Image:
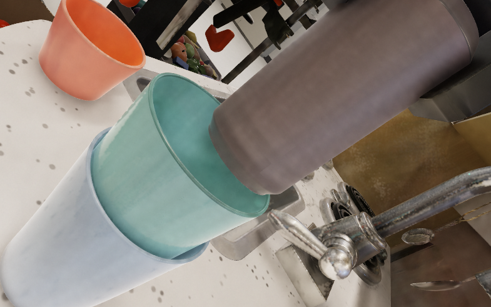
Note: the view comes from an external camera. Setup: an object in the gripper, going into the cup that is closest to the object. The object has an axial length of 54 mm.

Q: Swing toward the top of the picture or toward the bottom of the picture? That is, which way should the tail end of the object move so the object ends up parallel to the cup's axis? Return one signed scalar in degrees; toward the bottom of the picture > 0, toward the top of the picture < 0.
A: 1
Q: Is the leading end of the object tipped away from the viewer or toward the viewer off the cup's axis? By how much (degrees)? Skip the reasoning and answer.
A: 4° toward
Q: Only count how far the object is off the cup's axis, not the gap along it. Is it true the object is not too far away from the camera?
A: Yes
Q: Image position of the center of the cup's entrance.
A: (215, 140)
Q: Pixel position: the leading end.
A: (238, 157)
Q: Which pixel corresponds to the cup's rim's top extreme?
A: (167, 76)
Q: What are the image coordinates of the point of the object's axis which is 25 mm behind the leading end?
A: (317, 97)
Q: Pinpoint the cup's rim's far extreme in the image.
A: (237, 126)
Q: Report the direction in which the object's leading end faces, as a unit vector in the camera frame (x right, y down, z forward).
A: [-0.73, 0.59, 0.35]
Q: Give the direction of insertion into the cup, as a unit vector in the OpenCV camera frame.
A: [-0.72, 0.56, 0.42]
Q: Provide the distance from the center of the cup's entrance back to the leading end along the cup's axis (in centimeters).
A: 0.36
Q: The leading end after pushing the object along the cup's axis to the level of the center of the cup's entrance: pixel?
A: (228, 164)
